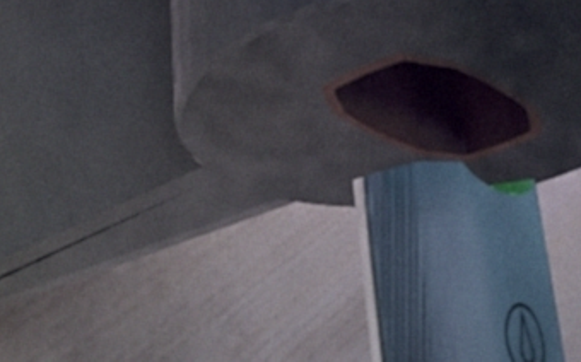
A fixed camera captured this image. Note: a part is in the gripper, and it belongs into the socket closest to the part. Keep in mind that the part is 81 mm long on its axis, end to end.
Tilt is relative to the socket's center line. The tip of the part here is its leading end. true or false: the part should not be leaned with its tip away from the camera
false
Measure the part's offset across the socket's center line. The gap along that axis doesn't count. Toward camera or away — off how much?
3 mm toward the camera.
